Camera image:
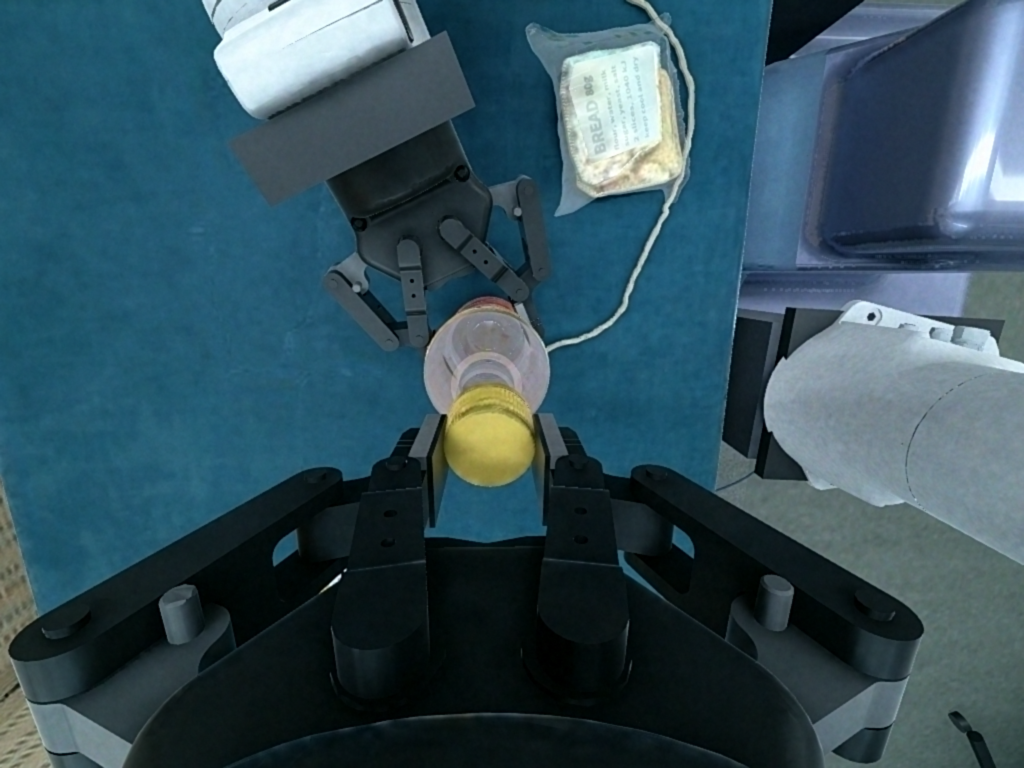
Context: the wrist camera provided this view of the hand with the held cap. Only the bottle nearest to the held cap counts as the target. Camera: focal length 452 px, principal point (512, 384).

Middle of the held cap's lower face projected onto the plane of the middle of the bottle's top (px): (490, 402)
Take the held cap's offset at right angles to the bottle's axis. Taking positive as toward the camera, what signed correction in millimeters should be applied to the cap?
+1.8 mm
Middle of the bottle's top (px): (486, 398)
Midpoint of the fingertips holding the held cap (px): (490, 446)
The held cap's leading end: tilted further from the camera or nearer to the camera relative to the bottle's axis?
Nearer
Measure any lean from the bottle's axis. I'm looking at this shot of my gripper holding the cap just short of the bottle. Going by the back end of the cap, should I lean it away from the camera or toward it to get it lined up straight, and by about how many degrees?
Toward the camera, 8°
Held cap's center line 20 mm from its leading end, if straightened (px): (489, 440)
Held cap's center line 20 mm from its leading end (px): (489, 449)
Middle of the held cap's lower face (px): (490, 421)
